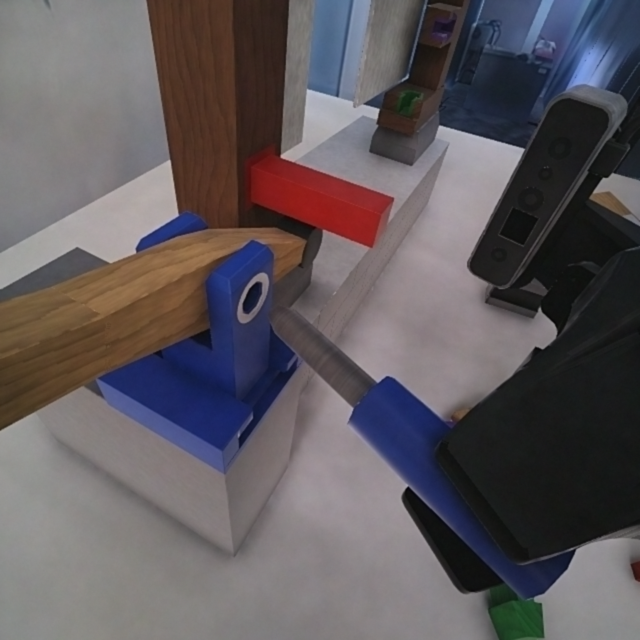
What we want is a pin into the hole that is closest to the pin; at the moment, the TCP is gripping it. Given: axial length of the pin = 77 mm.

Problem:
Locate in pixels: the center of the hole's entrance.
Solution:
[253, 298]
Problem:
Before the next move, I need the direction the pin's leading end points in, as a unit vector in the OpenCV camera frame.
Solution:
[-0.68, -0.59, 0.44]
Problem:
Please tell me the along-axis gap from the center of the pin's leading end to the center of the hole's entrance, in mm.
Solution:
8.0 mm
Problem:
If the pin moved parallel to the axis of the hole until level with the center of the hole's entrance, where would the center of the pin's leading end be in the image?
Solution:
[248, 298]
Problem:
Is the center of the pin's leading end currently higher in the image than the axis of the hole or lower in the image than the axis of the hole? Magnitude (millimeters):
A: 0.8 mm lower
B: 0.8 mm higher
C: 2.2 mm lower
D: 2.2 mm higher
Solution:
A
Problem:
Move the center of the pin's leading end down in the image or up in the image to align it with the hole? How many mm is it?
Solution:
Up, 0.8 mm
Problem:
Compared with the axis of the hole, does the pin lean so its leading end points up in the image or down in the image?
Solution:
Up
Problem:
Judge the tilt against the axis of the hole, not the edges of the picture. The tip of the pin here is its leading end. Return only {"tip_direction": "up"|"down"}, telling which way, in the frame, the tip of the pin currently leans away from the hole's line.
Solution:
{"tip_direction": "up"}
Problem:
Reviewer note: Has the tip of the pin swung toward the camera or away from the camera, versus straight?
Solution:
The tip has swung 13° away from the camera.
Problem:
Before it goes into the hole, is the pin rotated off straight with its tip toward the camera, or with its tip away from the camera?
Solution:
It's rotated with its tip away from the camera.
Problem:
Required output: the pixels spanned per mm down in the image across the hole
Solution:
3.7
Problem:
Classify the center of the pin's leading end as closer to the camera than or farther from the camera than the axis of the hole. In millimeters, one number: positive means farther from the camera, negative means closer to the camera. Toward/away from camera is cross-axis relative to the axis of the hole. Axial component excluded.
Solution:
-3.0
